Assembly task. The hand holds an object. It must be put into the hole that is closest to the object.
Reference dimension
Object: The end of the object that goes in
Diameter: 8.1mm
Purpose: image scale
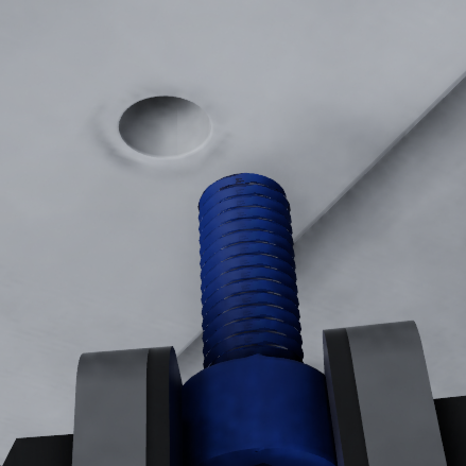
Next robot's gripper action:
Move the object 7.3 mm left and 4.9 mm away from the camera. Then push it straight in.
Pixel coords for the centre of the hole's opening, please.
[165, 128]
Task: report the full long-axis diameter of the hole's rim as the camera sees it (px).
90 px
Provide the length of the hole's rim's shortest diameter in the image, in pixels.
60 px
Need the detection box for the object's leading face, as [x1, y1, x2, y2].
[198, 173, 289, 231]
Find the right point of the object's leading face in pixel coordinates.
[289, 201]
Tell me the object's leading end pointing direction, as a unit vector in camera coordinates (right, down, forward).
[-0.03, -0.76, 0.65]
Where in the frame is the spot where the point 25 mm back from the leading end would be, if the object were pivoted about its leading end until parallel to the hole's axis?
[255, 456]
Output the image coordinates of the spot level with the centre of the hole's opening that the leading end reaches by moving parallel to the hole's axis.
[238, 93]
